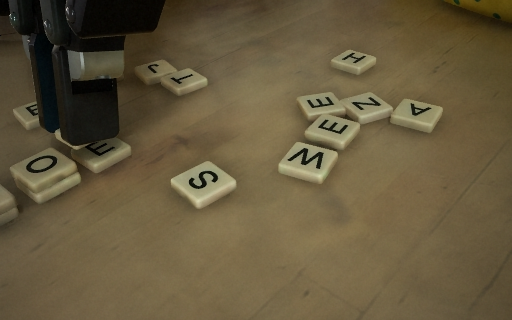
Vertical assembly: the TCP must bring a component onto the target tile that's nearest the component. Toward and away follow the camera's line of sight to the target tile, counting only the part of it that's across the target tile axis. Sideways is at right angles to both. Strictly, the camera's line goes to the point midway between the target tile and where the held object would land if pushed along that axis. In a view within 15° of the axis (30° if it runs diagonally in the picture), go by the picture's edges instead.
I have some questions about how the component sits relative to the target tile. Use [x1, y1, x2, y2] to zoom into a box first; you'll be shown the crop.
[10, 80, 140, 210]
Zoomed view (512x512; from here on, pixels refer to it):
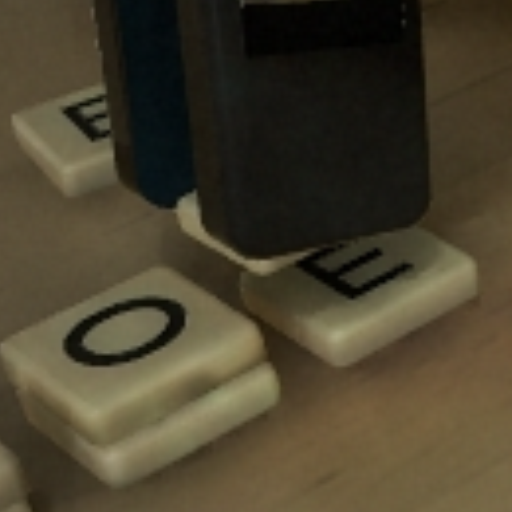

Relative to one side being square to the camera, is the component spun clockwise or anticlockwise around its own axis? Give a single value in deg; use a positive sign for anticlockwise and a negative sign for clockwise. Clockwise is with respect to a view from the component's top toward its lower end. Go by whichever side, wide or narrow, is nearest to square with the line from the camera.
20.4

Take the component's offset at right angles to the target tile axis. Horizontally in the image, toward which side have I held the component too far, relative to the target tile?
The left.

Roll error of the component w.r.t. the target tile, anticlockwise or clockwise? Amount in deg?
2.6 deg clockwise

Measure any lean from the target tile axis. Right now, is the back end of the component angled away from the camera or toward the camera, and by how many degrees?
Away from the camera, 5.4 degrees

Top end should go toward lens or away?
toward

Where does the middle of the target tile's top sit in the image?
[356, 265]

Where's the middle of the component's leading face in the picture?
[301, 213]

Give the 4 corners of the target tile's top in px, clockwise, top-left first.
[229, 273], [379, 198], [482, 257], [330, 338]

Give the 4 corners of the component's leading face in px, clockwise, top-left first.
[178, 230], [335, 154], [425, 196], [263, 279]

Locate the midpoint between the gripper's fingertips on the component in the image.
[279, 204]

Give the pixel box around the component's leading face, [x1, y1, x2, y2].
[178, 154, 425, 279]

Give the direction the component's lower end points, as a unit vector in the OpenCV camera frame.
[0.14, 0.84, 0.53]

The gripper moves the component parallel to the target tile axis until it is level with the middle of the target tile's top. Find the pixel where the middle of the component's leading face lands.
[317, 272]
